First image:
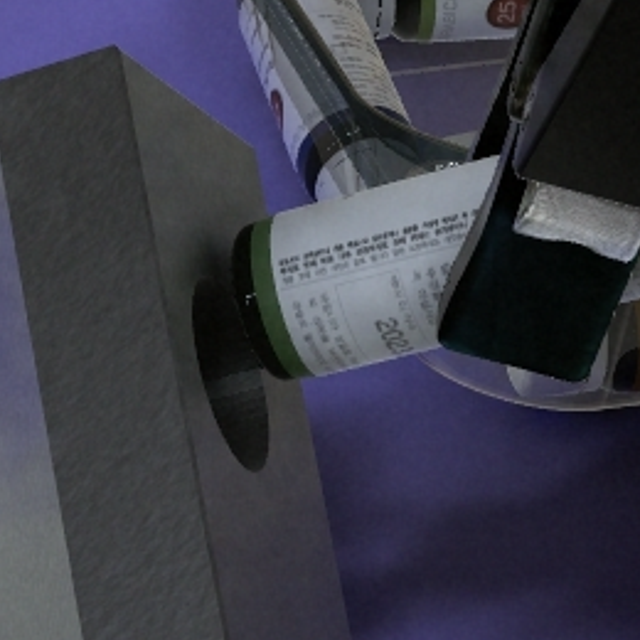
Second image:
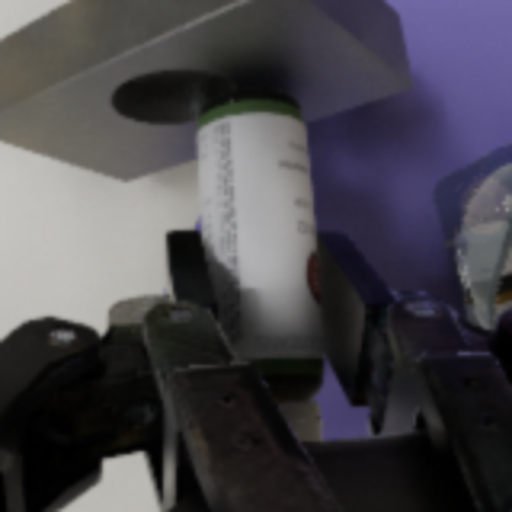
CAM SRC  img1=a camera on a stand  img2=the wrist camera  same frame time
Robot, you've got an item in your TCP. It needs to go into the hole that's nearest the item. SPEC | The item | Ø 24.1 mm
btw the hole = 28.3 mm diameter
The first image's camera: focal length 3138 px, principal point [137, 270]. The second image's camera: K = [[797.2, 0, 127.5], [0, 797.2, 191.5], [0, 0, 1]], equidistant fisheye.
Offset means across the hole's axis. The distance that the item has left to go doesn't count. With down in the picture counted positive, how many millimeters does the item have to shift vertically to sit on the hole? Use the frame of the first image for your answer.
8.3 mm
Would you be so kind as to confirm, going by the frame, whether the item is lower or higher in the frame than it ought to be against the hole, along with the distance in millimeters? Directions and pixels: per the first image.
Higher, 8.3 mm
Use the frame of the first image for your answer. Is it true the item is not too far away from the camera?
No
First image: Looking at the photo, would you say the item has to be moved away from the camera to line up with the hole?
No
